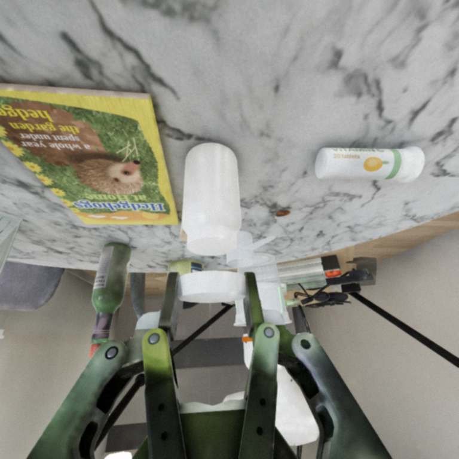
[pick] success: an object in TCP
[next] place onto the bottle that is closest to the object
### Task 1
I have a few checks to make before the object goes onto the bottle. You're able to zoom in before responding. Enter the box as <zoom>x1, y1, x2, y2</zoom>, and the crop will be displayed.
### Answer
<zoom>150, 170, 300, 320</zoom>
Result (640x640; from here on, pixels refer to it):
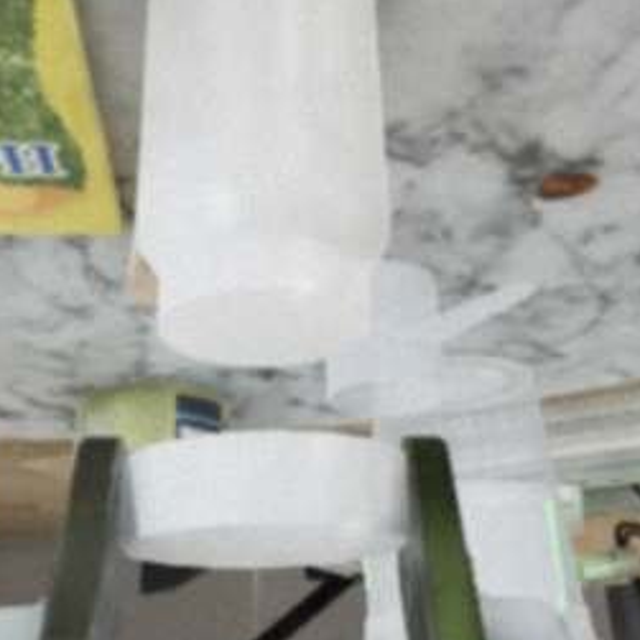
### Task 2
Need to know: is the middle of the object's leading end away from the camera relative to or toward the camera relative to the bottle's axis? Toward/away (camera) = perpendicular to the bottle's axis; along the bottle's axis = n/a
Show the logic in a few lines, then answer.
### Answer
Leading end at [267, 467], bottle at [265, 331]
Gap along the axis ≈ 30.5 mm
Pushed straight on, it lands at [265, 296]
Its miss has a component of 34.8 px toward the camera
Scale that way ≈ 2.09 px/mm
Offset = 34.8 / 2.09 = 16.7 mm
=> Toward
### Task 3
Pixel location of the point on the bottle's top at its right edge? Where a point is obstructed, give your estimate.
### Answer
[371, 329]
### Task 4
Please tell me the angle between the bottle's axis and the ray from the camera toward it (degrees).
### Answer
68
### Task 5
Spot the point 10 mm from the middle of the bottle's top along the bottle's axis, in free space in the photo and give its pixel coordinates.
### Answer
[265, 380]
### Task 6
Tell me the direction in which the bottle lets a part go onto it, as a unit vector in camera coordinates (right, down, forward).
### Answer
[-0.04, -0.90, 0.44]
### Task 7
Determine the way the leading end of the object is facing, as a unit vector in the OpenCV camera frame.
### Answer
[-0.03, -0.91, 0.42]
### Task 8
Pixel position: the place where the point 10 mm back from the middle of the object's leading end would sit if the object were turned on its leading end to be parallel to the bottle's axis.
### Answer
[267, 529]
